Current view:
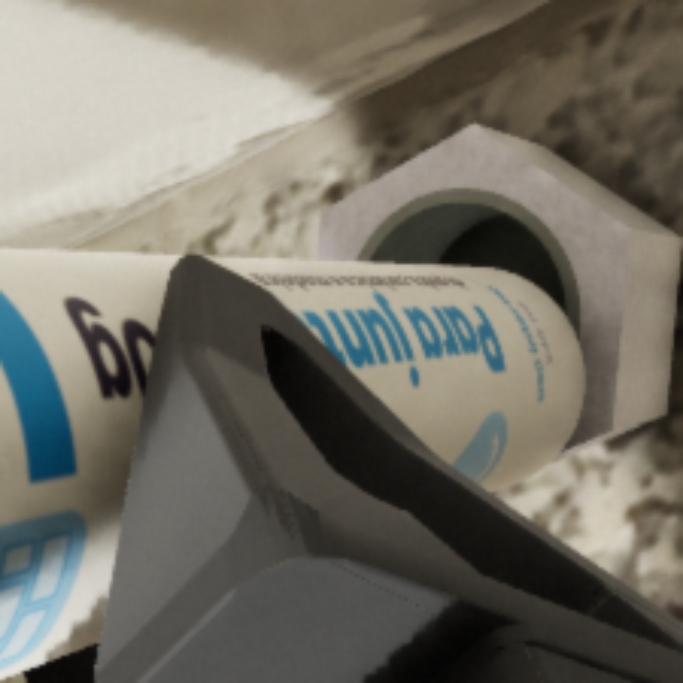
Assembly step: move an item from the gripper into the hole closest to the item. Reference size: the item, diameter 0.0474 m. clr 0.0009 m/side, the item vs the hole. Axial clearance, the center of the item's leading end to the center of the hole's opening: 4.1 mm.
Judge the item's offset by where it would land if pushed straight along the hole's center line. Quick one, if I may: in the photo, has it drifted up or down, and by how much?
Down, 13.9 mm
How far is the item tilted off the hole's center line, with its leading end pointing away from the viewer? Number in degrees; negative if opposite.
0
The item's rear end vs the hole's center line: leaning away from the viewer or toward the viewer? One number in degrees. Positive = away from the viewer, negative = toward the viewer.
0
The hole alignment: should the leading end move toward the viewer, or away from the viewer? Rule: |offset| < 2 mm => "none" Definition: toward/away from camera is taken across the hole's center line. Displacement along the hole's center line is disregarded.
away
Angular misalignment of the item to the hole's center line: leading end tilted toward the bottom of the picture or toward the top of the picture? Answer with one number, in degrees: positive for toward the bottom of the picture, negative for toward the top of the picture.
-1
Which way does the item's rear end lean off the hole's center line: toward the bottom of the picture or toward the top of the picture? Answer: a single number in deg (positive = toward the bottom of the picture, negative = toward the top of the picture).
1
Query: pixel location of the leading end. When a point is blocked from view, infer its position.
(476, 378)
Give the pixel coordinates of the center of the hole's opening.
(457, 315)
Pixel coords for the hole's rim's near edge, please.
(566, 305)
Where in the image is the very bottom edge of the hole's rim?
(465, 427)
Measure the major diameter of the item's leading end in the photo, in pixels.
222
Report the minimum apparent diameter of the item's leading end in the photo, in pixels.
206
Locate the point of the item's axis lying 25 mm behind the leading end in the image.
(429, 385)
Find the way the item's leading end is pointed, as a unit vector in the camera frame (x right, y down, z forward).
[0.49, -0.03, 0.87]
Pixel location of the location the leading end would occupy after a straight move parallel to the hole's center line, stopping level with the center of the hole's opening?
(483, 377)
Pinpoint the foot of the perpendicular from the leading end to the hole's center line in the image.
(449, 315)
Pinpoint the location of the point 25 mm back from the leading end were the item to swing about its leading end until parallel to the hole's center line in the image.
(428, 384)
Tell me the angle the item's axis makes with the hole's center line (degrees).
1
